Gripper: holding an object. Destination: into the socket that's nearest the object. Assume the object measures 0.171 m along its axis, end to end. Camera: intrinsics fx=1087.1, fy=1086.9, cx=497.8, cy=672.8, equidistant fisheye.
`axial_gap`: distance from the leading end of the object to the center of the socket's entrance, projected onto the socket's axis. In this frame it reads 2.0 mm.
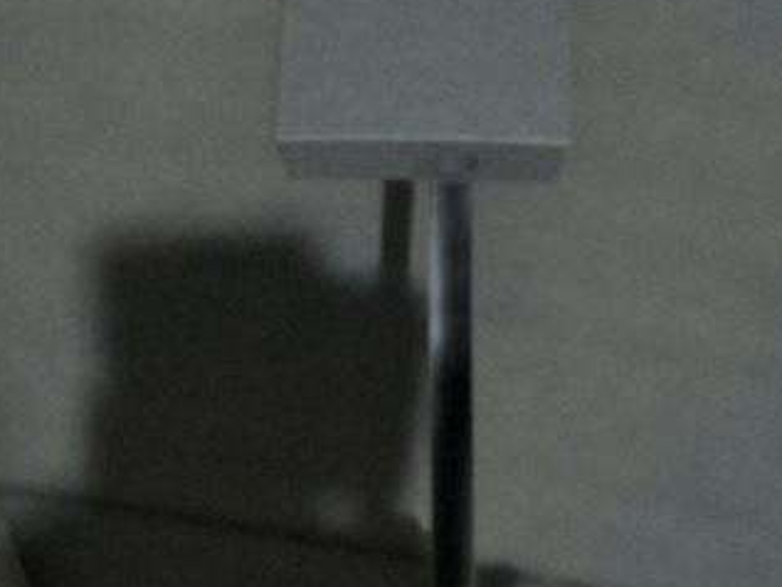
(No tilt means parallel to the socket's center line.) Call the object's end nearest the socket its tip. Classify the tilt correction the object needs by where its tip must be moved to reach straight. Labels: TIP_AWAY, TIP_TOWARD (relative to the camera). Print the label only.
TIP_AWAY
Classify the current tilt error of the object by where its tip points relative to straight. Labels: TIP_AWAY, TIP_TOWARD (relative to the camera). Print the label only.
TIP_TOWARD
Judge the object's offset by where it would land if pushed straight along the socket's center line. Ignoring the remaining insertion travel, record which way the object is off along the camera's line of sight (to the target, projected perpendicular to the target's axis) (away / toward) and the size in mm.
Away, 2.1 mm
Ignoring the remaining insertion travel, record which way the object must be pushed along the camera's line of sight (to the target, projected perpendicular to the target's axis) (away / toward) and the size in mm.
Toward, 2.1 mm
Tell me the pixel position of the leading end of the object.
(451, 181)
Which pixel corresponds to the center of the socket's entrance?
(452, 163)
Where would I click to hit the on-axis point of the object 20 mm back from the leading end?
(448, 322)
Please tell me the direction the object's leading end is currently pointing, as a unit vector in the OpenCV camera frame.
[0.01, -0.99, -0.15]
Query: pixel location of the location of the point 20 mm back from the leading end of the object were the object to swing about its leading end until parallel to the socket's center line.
(448, 320)
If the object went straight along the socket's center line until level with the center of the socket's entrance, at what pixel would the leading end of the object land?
(451, 168)
